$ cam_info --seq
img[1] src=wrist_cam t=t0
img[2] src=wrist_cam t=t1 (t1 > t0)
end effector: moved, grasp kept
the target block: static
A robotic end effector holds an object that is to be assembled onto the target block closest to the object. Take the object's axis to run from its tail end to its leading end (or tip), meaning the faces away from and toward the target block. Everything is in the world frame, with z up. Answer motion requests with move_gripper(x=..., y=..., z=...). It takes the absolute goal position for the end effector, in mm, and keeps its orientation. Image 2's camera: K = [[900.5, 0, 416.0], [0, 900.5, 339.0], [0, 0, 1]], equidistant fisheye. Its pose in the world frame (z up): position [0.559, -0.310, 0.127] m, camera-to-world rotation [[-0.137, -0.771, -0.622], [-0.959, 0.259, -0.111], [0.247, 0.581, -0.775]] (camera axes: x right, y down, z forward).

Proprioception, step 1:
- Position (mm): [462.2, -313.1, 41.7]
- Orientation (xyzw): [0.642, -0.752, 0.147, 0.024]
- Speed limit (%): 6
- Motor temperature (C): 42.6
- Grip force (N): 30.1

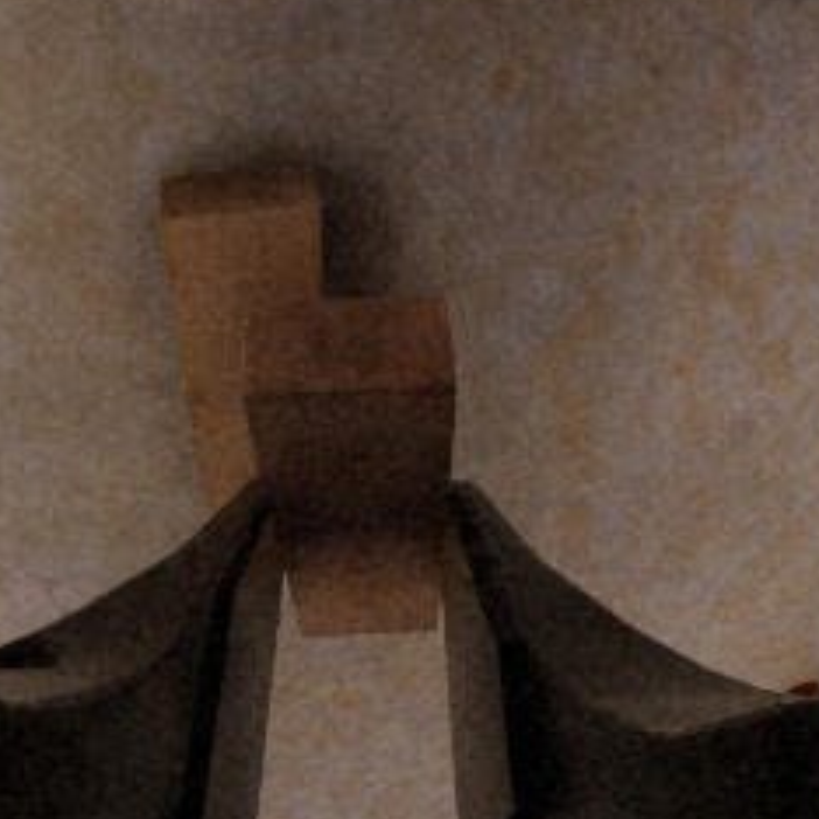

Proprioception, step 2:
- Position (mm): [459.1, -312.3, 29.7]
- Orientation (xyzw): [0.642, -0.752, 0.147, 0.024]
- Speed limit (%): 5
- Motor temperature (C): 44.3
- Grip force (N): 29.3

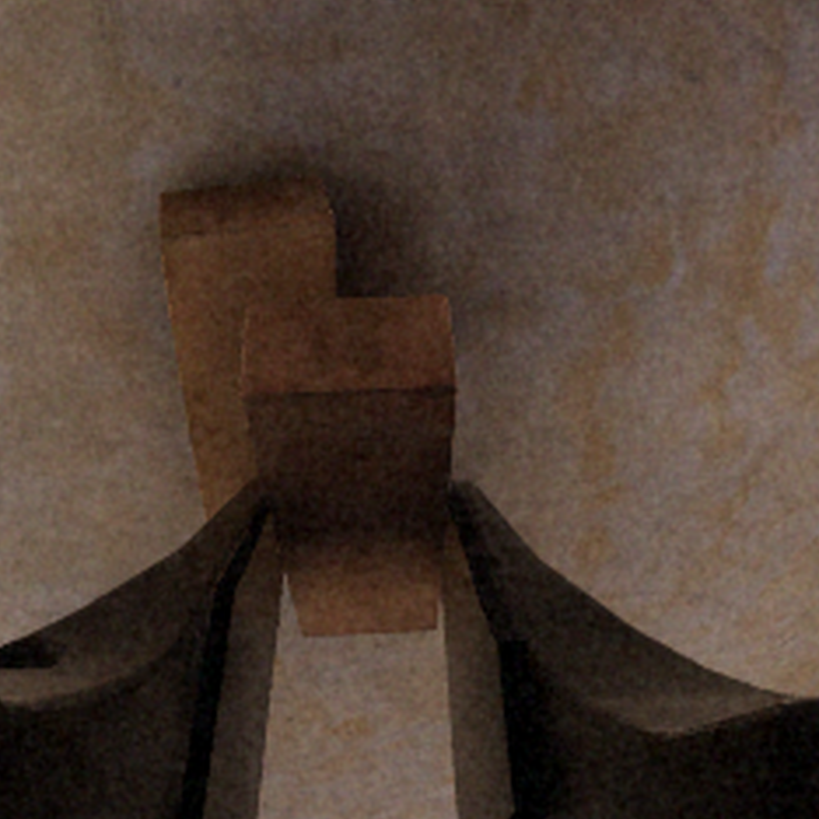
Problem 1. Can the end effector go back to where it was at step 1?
move_gripper(x=462.2, y=-313.1, z=41.7)
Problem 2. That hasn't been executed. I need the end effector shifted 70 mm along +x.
move_gripper(x=529.1, y=-312.3, z=29.7)
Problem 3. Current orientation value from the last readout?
[0.642, -0.752, 0.147, 0.024]
